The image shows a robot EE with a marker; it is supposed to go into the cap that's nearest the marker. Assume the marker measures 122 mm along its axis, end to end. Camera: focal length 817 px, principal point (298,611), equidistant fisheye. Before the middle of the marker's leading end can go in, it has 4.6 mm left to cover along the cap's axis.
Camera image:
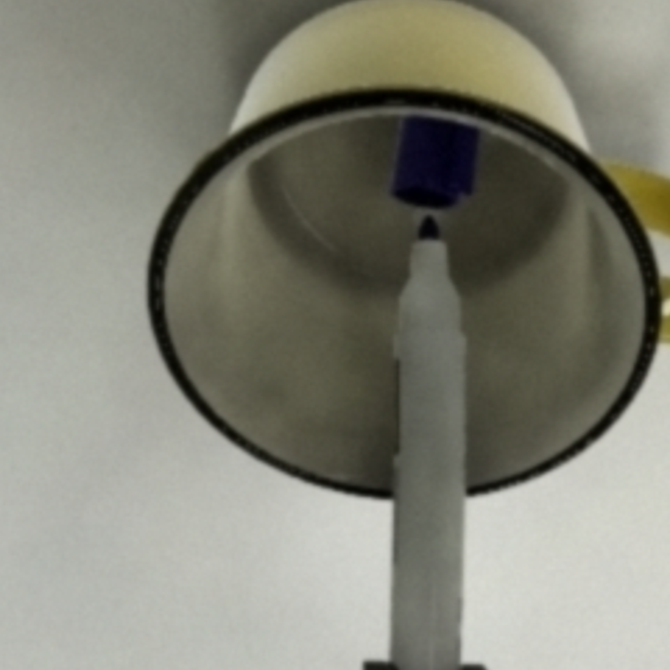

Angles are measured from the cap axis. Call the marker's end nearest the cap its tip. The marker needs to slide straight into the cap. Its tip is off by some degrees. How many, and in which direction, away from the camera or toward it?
7 degrees, away from the camera.

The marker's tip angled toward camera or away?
away

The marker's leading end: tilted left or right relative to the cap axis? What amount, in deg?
8° left
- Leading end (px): (428,214)
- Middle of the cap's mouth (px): (424,197)
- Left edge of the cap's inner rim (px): (394,193)
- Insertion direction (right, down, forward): [0.15, -0.97, -0.19]
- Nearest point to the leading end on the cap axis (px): (421,216)
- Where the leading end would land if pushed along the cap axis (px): (431,195)
